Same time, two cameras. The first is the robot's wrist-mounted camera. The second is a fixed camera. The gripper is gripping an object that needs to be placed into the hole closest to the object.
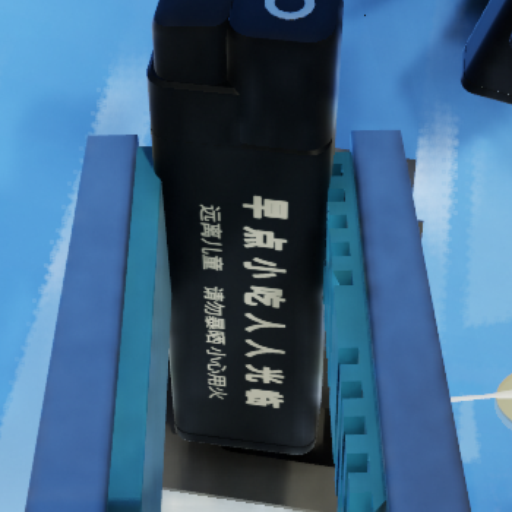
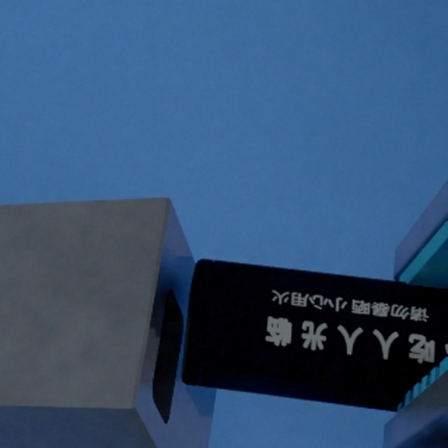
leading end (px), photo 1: (248, 417)
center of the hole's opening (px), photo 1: (291, 418)
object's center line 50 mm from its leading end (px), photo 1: (245, 183)
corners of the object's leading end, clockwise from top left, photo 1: (186, 376), (322, 392), (314, 460), (172, 442)
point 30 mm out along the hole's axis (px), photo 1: (294, 364)
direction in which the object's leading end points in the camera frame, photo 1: [-0.01, 0.74, 0.67]
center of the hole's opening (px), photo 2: (168, 356)
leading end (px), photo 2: (188, 320)
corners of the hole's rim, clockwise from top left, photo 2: (169, 282), (185, 319), (167, 429), (150, 395)
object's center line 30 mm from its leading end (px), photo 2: (375, 343)
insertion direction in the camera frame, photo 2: [-0.90, -0.02, 0.44]
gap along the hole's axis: 2.8 mm
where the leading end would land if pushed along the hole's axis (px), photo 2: (171, 320)
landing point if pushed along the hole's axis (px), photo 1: (248, 421)

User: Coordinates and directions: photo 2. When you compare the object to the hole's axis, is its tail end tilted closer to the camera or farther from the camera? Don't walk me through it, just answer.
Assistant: farther

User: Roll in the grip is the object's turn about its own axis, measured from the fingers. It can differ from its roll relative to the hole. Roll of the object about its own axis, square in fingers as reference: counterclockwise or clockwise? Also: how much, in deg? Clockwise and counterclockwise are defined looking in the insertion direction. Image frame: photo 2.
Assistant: clockwise, 9°

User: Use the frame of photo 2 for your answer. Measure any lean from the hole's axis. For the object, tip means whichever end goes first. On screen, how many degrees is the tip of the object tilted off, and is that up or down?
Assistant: 7°, up

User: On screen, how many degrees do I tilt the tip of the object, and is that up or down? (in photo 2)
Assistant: 7°, down

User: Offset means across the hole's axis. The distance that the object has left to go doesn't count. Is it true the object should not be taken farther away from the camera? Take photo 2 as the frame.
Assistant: Yes

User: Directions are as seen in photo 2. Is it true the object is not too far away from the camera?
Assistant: No

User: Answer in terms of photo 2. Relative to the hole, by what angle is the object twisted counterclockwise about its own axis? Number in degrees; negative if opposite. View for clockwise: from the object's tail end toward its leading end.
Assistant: 0

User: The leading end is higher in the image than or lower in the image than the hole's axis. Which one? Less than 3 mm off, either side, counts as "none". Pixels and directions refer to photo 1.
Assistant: none
